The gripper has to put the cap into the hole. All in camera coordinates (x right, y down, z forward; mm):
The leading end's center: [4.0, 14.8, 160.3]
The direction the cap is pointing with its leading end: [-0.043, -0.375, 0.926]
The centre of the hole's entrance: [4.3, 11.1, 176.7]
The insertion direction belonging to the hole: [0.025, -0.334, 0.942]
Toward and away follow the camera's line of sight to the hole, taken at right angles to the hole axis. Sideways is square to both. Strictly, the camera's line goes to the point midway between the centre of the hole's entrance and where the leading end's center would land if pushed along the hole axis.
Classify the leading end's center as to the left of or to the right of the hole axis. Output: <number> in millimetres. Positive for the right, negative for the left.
0.1
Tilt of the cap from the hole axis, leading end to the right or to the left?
Left
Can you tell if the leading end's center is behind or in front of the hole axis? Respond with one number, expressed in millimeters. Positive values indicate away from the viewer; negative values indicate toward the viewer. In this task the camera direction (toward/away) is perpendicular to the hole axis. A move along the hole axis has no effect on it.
-2.0
